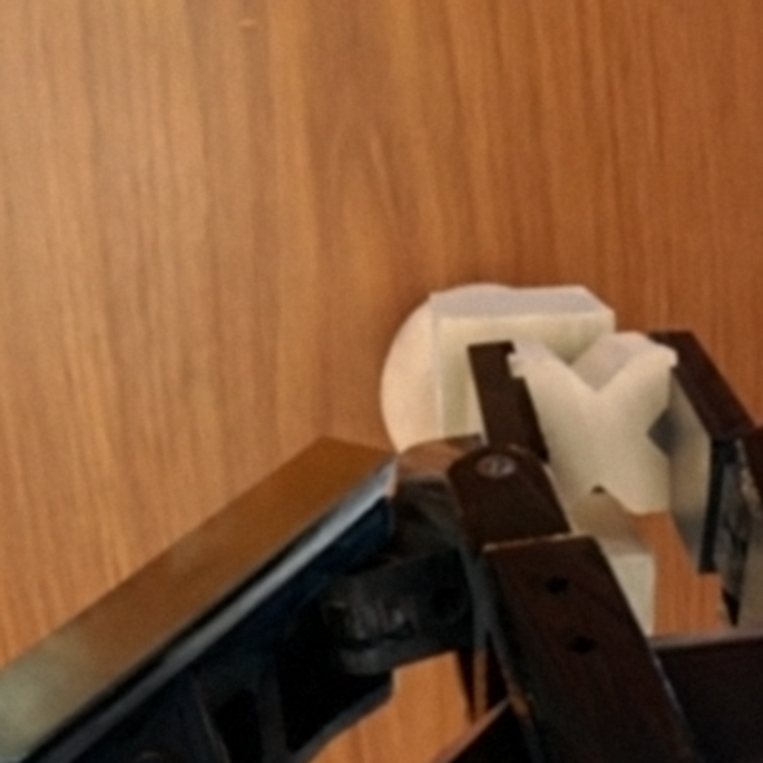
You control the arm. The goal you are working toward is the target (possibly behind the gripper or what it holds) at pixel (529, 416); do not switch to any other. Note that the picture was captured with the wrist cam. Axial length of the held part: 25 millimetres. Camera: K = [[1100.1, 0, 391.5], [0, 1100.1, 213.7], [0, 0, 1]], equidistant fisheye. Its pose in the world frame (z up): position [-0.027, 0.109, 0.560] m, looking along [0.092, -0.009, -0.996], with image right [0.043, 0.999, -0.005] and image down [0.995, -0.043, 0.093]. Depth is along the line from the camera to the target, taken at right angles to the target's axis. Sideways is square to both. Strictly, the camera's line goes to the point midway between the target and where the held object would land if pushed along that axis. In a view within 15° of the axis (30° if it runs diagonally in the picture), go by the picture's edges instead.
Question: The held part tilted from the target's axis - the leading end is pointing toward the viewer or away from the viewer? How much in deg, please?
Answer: 4.4 deg away
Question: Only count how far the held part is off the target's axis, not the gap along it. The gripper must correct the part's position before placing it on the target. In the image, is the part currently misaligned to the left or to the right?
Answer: To the right
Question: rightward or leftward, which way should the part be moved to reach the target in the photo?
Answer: leftward
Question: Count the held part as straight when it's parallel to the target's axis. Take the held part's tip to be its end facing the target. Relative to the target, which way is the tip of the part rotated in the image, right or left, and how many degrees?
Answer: Left, 2.9 degrees
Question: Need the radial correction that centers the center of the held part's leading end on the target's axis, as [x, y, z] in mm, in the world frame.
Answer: [1.7, -6.3, 0.0]
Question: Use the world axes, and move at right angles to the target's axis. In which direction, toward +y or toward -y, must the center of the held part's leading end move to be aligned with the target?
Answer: -y
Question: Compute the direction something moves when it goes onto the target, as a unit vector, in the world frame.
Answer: [0.00, 0.00, -1.00]
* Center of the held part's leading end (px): (569, 408)
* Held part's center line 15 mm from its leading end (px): (585, 425)
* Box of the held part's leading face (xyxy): [494, 331, 641, 483]
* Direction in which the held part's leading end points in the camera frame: [-0.01, 0.00, 1.00]
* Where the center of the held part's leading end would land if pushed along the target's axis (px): (567, 404)
